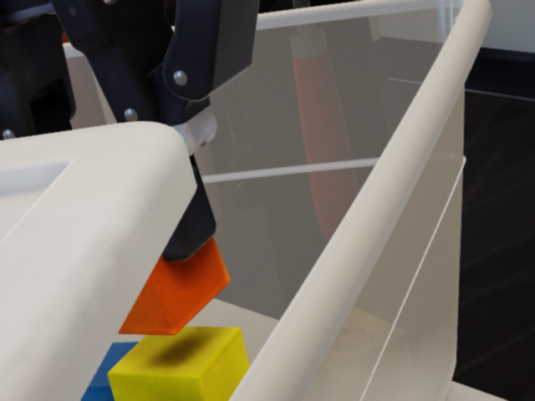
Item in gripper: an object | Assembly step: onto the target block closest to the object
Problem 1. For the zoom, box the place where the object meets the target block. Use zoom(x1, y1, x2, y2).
zoom(60, 151, 310, 401)
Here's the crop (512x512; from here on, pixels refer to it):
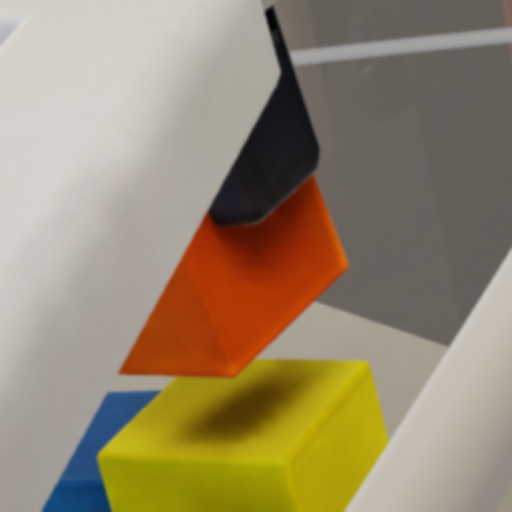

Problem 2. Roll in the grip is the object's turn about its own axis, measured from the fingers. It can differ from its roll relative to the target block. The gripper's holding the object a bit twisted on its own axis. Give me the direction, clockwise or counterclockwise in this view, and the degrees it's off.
Clockwise, 9°

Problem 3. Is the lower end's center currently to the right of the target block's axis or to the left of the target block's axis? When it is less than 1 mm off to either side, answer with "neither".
neither

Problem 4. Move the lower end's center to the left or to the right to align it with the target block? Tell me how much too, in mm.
Left, 0.3 mm

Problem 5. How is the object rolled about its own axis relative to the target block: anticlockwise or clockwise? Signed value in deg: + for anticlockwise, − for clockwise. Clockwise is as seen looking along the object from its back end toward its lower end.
-10

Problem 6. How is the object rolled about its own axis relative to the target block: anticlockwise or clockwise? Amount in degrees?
Clockwise, 10 degrees

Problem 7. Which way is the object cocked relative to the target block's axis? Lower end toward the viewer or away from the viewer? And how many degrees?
Away, 1 degree

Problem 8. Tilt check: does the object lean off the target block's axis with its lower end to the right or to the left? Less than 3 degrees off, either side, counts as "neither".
Right

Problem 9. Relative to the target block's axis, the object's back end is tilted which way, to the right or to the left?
Left

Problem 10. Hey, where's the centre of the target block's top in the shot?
(235, 403)

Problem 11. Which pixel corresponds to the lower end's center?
(218, 320)

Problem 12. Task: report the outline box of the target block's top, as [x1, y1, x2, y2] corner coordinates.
[92, 354, 374, 457]

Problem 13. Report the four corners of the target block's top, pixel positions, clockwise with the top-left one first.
(92, 450), (191, 354), (374, 357), (284, 457)

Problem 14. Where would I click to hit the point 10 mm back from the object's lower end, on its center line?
(194, 260)

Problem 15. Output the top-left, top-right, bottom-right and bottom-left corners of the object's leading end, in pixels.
(79, 376), (202, 265), (355, 265), (235, 381)

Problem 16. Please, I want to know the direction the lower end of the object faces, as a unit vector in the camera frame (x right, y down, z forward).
[0.31, 0.88, 0.36]

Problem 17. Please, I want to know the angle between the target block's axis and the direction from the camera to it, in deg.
65 degrees

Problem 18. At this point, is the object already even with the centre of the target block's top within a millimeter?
No

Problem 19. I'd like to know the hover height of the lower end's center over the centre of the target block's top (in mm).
13.0 mm

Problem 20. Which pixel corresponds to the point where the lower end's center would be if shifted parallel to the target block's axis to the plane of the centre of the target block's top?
(237, 402)

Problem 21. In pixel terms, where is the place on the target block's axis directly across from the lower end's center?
(216, 321)

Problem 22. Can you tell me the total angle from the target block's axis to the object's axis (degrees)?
8 degrees
